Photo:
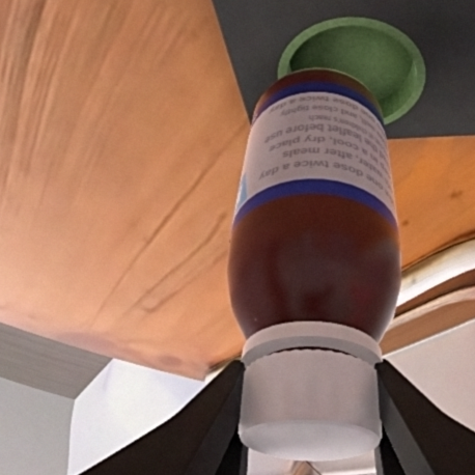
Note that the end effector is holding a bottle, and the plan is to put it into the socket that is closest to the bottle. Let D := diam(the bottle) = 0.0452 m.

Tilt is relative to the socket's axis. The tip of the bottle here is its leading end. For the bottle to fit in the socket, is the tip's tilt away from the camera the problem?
Yes
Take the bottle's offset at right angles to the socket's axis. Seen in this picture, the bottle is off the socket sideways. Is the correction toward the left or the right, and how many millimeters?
Toward the right, 11.9 mm
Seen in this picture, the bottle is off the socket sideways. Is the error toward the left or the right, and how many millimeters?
Toward the left, 11.9 mm
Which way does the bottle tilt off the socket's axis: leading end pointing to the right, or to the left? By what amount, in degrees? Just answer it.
1° left
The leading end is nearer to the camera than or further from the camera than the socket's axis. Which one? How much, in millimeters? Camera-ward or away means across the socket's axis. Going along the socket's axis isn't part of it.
3.0 mm further
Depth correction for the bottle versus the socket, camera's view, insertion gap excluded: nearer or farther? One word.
nearer
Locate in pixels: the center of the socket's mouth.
(351, 79)
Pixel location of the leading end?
(318, 118)
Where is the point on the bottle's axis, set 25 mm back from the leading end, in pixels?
(317, 165)
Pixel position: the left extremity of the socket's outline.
(286, 79)
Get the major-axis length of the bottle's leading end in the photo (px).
122
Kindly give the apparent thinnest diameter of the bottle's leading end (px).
98
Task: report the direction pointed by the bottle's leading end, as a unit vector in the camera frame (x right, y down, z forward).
[0.01, -0.72, 0.69]
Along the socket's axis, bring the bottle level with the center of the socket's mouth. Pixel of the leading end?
(319, 85)
